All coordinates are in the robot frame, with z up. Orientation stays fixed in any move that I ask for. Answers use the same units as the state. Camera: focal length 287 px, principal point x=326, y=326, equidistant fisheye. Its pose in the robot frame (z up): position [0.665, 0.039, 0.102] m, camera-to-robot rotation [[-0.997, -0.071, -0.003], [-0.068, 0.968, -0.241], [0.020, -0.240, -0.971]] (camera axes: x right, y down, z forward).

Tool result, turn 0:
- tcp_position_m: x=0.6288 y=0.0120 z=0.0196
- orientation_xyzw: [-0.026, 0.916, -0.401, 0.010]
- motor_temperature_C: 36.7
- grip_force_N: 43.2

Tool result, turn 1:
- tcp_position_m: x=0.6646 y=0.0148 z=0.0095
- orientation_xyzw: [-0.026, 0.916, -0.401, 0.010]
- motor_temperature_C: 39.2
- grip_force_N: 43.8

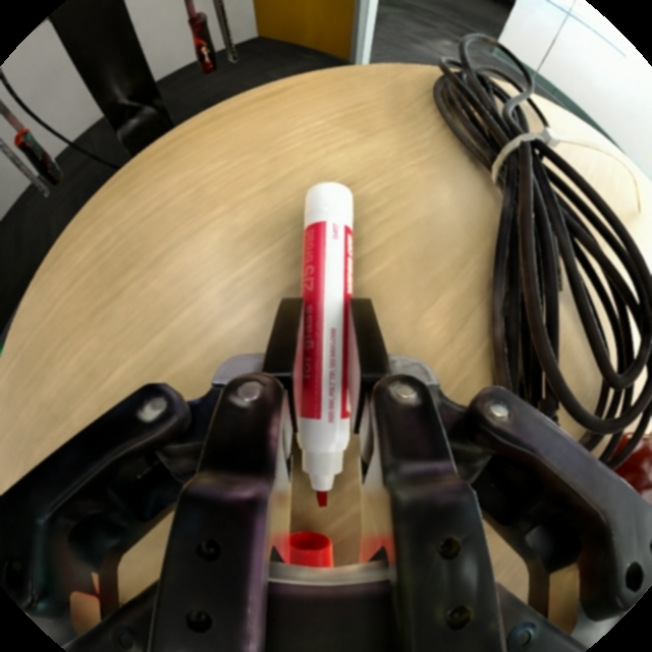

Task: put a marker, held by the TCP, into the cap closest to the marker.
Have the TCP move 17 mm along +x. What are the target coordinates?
x=0.6816 y=0.0148 z=0.0095
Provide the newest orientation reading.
[-0.026, 0.916, -0.401, 0.010]
